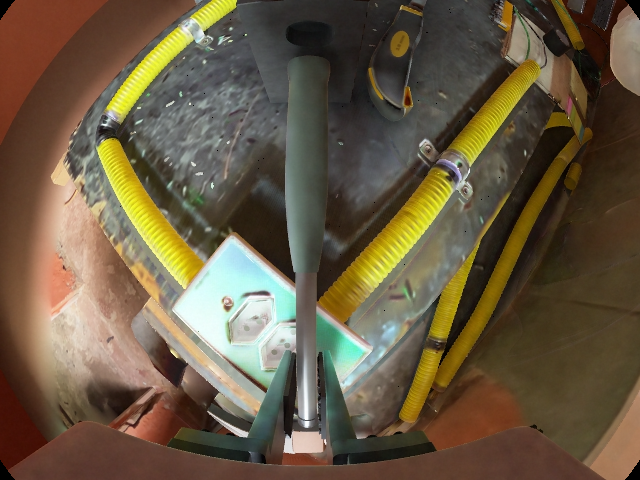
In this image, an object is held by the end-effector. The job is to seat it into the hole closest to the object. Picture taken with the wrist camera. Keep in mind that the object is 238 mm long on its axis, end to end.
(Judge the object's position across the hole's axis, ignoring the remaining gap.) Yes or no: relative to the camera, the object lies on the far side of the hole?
Yes
